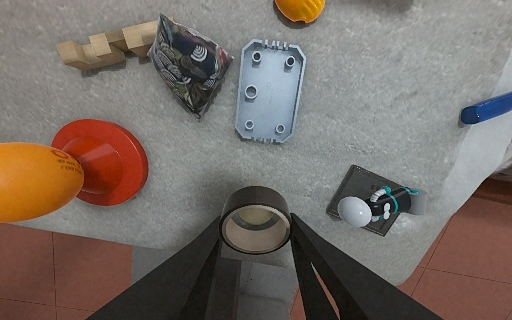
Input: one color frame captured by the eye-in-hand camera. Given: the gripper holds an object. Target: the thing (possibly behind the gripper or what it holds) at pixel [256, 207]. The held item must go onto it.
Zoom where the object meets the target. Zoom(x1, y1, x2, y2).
zoom(190, 160, 310, 280)
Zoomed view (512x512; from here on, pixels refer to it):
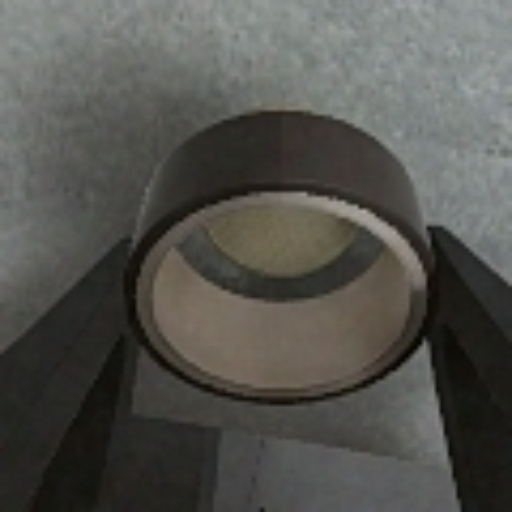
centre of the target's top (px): [281, 203]
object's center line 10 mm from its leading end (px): [281, 268]
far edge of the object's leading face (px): [285, 318]
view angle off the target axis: 29.1°
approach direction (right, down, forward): [-0.02, -0.19, 0.98]
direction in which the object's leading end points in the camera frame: [-0.01, -0.42, 0.91]
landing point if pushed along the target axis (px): [280, 201]
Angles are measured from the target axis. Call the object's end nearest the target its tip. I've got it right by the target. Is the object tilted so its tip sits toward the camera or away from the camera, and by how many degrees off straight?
Tip toward the camera, 13.9°
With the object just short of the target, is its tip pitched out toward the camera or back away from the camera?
Out toward the camera
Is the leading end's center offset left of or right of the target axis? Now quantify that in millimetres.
left, 0.2 mm
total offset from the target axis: 0.6 mm
